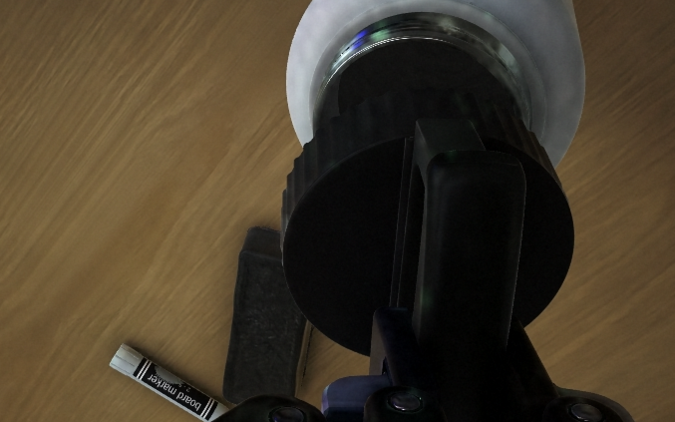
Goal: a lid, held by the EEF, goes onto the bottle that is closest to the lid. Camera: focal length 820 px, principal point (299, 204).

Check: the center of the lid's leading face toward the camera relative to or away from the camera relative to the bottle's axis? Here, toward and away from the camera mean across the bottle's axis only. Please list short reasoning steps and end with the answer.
Leading end at (416, 208), bottle at (415, 139)
Gap along the axis ≈ 19.2 mm
Pushed straight on, it lands at (424, 176)
Its miss has a component of 33.5 px away from the camera
Scale that way ≈ 3.35 px/mm
Offset = 33.5 / 3.35 = 10.0 mm
Answer: Away

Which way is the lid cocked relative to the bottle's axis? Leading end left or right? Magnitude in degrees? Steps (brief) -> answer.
Leading end at (416, 208)
50 mm back along its center line: (444, 345)
If it were straight, that would be at (387, 322)
The difference has a component of 62.0 px right
At about 5.0 px/mm, that's 62.0 / 5.0 = 12.4 mm
Its tail end leans asin(12.4 / 50) = 14° that way, so its leading end points left
Answer: Left, 14°

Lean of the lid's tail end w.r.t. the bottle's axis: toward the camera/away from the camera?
Away

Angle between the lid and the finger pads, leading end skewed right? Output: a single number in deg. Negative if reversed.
-2
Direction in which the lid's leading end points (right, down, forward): [0.00, -0.55, 0.83]
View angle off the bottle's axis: 24°
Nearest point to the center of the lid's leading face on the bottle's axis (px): (406, 169)
